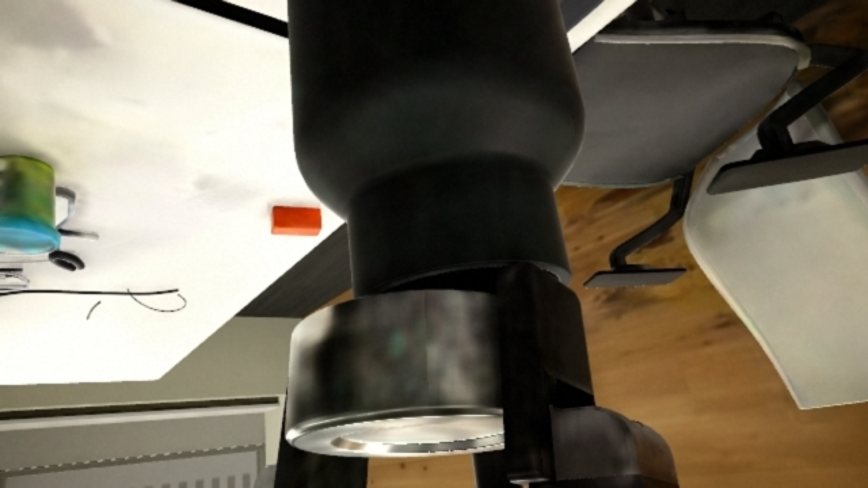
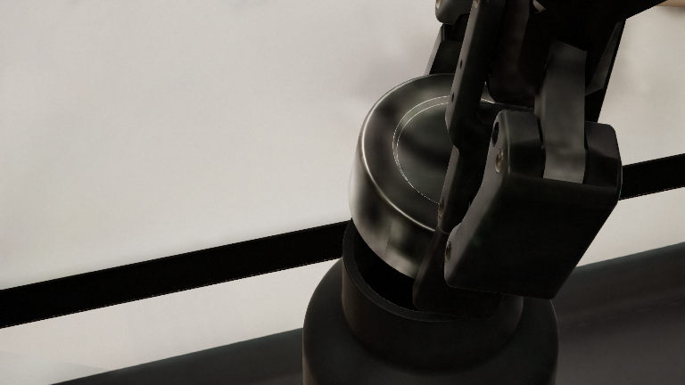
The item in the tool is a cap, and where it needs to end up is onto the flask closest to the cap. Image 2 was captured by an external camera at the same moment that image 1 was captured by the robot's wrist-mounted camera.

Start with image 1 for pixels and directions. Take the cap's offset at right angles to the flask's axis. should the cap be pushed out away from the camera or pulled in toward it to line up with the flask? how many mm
pulled in toward the camera, 1 mm
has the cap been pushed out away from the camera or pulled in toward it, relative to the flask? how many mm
pushed out away from the camera, 1 mm
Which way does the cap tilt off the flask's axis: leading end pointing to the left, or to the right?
Right
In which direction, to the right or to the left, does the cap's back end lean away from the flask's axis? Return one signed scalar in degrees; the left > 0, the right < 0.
4
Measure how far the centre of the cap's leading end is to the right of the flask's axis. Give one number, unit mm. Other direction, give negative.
-10
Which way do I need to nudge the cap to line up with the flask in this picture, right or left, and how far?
Right, 10 mm
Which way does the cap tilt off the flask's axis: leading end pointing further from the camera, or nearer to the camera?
Further
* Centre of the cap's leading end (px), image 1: (422, 337)
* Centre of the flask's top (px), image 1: (463, 298)
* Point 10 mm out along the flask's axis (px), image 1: (469, 342)
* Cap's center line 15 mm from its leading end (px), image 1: (425, 406)
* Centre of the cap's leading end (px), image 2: (453, 204)
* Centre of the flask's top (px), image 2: (434, 247)
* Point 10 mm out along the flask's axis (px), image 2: (435, 224)
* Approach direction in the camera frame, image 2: [0.00, 0.64, 0.77]
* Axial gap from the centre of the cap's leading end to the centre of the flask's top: 7 mm
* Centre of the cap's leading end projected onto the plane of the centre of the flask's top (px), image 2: (452, 221)
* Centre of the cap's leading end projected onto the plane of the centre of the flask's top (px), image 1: (419, 306)
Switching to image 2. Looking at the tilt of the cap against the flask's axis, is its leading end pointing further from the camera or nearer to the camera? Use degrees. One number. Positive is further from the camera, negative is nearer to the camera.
0
